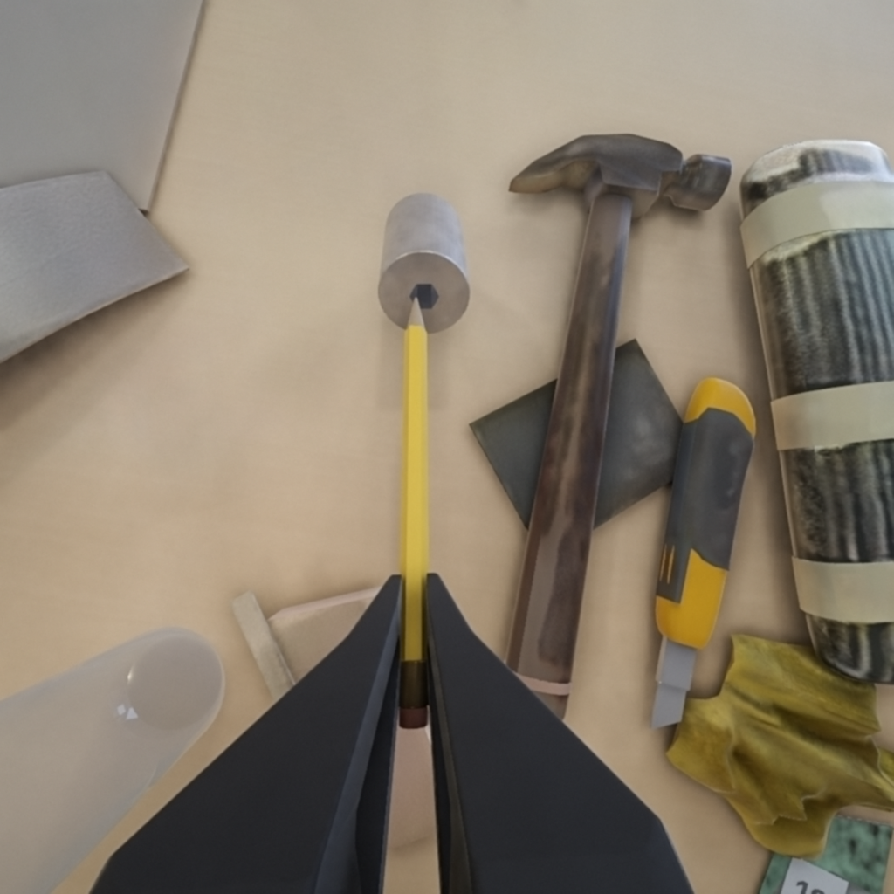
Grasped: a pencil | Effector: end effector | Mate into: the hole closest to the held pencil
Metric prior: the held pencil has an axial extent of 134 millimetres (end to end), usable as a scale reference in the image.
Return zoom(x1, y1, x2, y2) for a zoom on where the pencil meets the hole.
zoom(320, 230, 480, 390)
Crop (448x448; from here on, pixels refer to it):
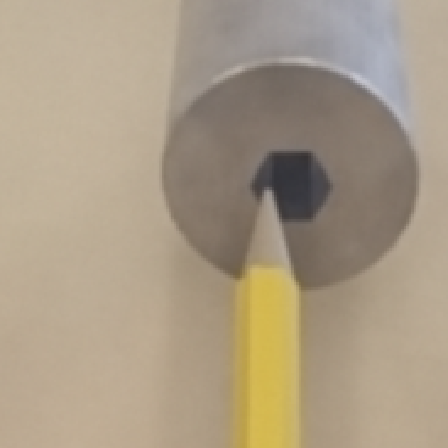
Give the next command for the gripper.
Tilt the pencil's rear end 12.6° toward the camera, pivoting on its leading end. Move the pencil 3.3 mm right and 7.0 mm away from the camera. Then guide it straight in.
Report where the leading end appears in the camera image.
(267,191)
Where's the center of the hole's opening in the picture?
(291,187)
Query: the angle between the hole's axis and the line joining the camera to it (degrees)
32.3°
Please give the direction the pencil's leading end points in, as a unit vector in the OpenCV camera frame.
[-0.03, -0.91, 0.41]
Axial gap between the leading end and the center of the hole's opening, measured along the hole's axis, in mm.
12.2 mm
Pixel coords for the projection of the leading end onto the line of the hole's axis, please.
(291,236)
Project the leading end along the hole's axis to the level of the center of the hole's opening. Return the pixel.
(268,141)
